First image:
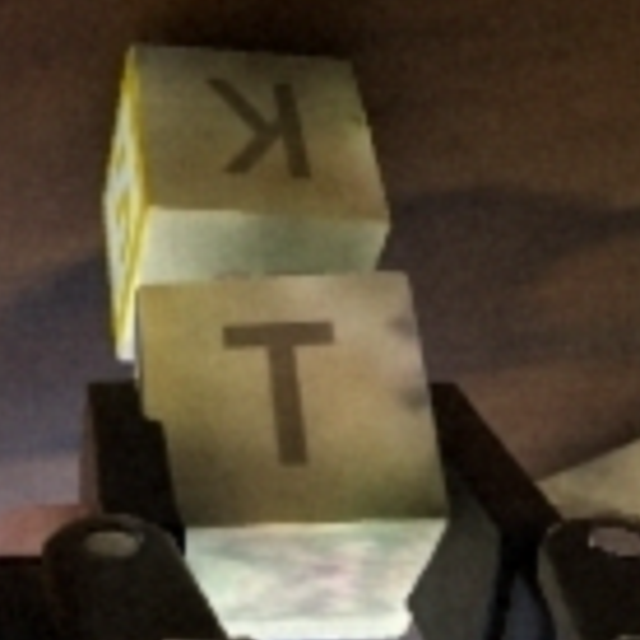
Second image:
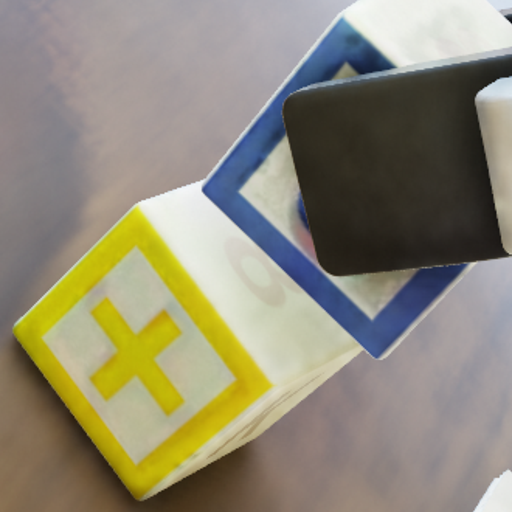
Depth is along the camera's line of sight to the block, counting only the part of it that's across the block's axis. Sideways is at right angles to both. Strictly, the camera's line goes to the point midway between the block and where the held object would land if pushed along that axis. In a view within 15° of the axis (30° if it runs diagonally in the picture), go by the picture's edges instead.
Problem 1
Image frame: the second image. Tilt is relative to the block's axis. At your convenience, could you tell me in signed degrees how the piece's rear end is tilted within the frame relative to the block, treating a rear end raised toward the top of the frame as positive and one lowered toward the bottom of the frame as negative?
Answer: +6°
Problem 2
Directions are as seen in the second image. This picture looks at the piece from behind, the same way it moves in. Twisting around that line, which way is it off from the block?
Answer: Counterclockwise.
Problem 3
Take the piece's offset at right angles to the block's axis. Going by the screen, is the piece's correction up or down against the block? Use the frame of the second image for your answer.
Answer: The correction is up on the screen.
